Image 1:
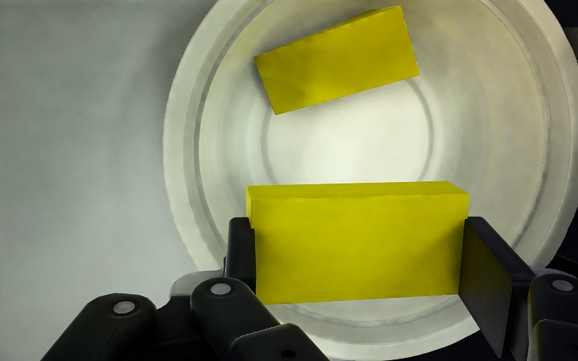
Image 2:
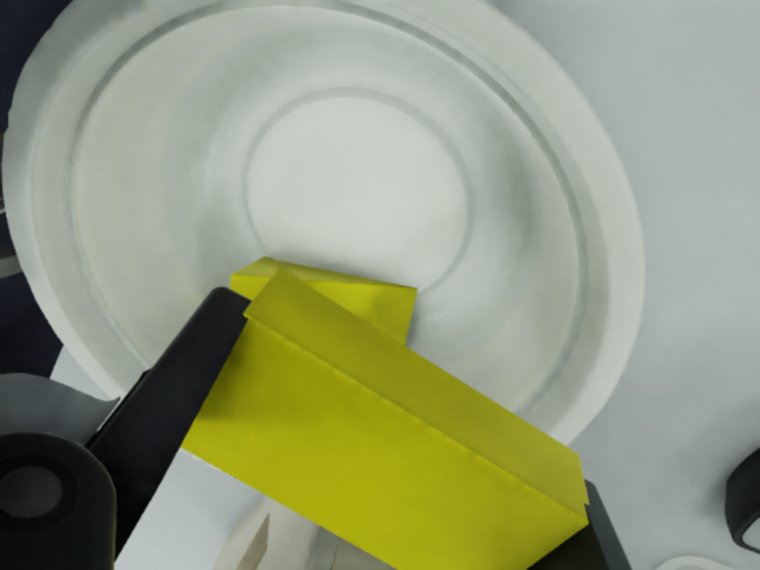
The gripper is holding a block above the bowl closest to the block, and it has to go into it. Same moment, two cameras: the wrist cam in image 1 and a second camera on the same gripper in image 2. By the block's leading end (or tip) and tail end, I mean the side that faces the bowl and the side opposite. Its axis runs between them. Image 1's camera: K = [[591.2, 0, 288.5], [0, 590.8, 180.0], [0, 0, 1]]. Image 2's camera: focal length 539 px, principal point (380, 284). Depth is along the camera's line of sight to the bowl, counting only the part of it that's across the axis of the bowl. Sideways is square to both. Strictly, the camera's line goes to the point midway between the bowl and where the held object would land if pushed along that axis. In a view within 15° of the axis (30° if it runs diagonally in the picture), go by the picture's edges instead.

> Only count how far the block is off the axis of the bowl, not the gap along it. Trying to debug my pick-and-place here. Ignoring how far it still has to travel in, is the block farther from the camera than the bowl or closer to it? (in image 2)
Closer

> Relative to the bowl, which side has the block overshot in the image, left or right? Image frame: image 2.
Right

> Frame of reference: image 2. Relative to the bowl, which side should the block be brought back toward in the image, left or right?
Left

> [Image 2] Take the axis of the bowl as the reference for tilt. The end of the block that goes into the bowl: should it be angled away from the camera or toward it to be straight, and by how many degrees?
Toward the camera, 5°

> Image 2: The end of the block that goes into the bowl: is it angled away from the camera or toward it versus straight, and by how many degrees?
Away from the camera, 5°
